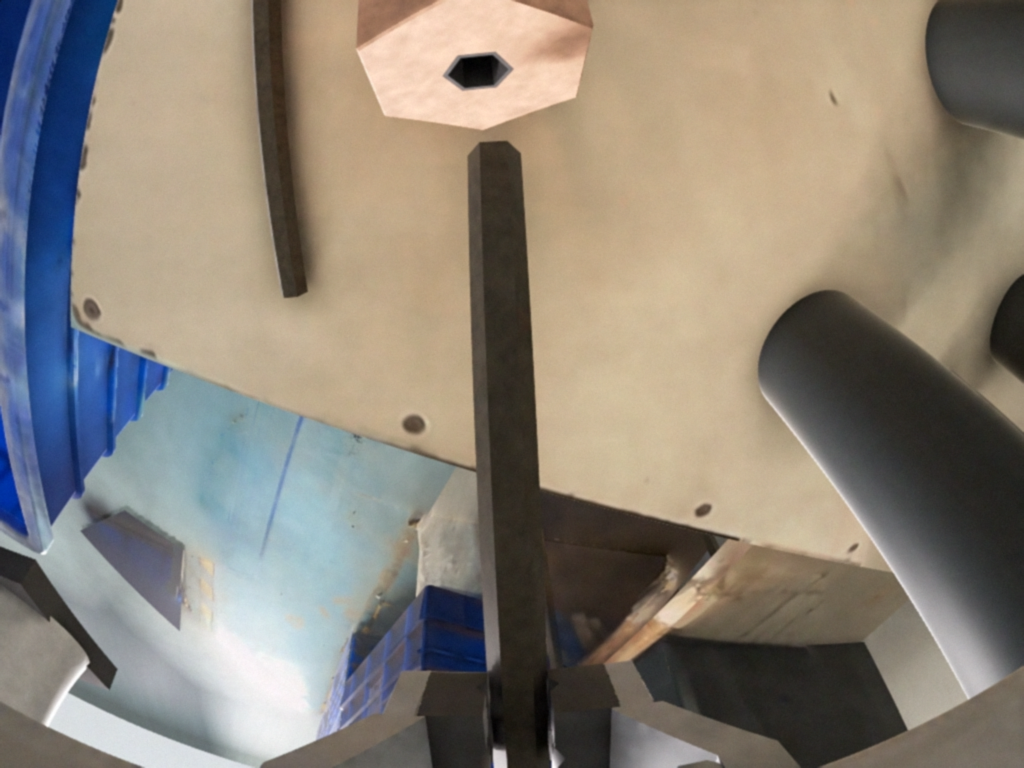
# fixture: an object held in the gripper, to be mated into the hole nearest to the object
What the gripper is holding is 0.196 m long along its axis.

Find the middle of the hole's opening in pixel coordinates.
(478, 72)
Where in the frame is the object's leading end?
(494, 154)
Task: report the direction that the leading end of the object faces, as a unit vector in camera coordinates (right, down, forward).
[-0.05, -0.99, 0.14]
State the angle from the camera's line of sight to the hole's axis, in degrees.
53°
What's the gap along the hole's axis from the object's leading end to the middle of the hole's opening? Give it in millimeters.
16.8 mm
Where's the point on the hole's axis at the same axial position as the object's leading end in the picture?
(485, 143)
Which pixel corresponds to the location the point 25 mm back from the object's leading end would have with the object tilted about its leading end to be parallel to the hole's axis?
(507, 278)
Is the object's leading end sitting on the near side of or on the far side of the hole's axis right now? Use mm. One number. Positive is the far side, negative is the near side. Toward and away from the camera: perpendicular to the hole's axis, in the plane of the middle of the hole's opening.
4.8
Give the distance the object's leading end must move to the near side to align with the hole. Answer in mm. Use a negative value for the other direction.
4.8
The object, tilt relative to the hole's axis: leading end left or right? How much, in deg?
right, 3°
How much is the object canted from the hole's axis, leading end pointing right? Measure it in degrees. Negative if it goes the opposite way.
3
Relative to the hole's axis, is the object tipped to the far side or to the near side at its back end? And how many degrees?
near side, 7°
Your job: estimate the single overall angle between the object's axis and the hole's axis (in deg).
8°
